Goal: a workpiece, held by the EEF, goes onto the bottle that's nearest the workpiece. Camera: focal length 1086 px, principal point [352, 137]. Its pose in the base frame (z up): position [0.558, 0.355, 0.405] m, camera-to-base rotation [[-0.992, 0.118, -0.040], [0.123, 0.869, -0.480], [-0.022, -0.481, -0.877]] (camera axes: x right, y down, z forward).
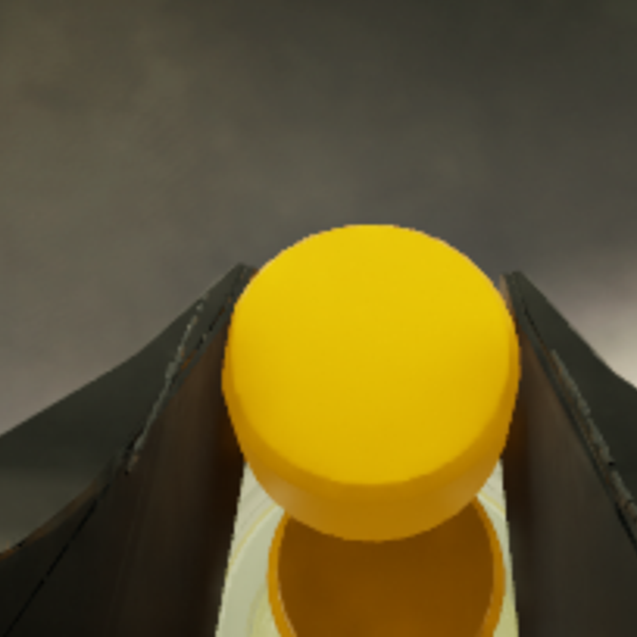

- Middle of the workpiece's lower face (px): [371, 401]
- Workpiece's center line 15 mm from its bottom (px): [369, 349]
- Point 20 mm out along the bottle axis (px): [386, 539]
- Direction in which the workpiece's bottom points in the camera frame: [0.03, 0.58, 0.82]
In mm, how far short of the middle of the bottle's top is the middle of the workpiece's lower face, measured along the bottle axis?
Can't tell exactly when looking along the axis: about 3 to 19 mm. A side view would help.
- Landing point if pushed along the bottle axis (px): [372, 430]
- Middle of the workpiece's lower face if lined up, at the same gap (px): [386, 547]
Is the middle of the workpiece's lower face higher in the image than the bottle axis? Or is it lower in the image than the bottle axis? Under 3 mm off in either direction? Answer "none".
Higher
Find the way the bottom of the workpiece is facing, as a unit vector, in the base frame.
[0.00, 0.11, -0.99]
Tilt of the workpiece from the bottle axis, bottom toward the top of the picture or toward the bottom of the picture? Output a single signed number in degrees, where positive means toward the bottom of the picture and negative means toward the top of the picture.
6
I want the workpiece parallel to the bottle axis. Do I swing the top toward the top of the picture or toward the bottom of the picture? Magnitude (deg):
Down, 6°
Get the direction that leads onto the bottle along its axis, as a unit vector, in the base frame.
[0.00, 0.00, -1.00]
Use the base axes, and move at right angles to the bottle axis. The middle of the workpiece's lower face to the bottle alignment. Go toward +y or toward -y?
+y
